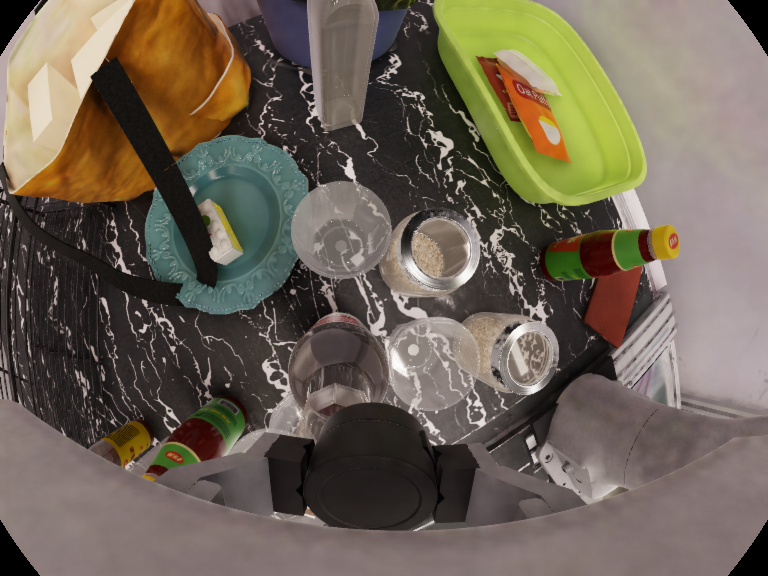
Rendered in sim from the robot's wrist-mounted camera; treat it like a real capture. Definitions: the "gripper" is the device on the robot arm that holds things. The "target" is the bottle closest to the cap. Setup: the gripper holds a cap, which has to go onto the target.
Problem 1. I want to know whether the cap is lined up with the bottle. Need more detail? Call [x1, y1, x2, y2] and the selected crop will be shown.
[260, 296, 540, 576]
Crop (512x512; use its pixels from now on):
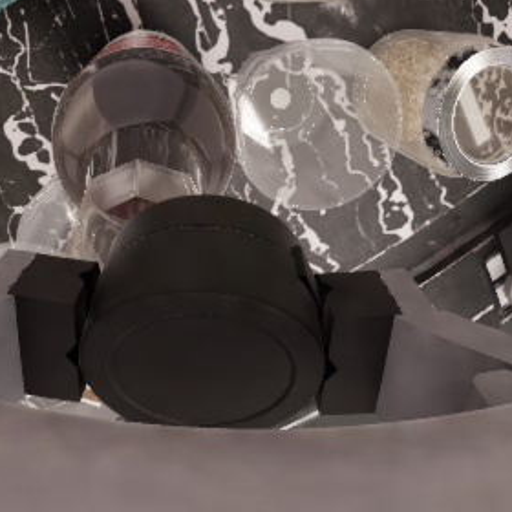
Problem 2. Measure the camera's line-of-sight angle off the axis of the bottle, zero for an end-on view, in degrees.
26 degrees
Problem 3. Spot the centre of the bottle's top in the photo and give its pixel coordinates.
(143, 264)
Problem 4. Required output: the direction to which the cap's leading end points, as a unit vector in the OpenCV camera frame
[0.01, -0.19, 0.98]
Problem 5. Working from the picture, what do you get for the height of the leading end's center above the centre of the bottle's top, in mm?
7 mm
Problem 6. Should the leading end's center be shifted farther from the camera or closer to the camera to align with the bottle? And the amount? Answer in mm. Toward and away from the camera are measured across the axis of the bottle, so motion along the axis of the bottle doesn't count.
0 mm
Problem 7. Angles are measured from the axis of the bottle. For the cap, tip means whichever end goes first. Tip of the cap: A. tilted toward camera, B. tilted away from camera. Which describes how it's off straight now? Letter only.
A
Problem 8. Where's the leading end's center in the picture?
(207, 274)
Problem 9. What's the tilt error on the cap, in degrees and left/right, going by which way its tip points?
9° right
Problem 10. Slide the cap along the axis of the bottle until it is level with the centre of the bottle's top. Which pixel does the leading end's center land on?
(202, 256)
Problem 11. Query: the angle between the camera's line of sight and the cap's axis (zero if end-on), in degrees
40 degrees
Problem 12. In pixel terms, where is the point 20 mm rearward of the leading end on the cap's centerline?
(201, 361)
